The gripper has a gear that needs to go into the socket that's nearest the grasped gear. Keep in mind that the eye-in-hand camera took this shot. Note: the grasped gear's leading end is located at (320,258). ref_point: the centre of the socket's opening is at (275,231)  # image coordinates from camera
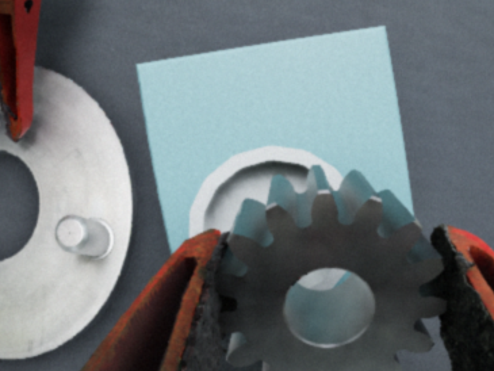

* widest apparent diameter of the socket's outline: 144 px
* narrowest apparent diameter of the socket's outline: 136 px
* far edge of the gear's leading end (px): (350,336)
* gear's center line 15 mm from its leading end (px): (325,285)
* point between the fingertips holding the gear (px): (324,273)
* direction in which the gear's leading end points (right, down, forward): [-0.02, 0.01, 1.00]
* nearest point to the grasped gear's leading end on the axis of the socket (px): (291,288)
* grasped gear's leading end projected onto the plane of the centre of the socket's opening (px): (296,210)

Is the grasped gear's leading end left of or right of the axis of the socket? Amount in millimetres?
8 mm right

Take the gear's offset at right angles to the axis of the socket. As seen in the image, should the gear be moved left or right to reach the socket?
Left

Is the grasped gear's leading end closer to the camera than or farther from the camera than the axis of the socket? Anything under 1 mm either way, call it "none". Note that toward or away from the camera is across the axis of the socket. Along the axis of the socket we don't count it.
closer

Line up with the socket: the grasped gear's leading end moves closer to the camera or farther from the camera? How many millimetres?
4 mm farther

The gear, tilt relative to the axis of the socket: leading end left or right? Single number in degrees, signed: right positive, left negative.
+6

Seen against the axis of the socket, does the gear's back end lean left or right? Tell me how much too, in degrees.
6° left
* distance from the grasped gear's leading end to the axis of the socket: 9 mm
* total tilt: 6°
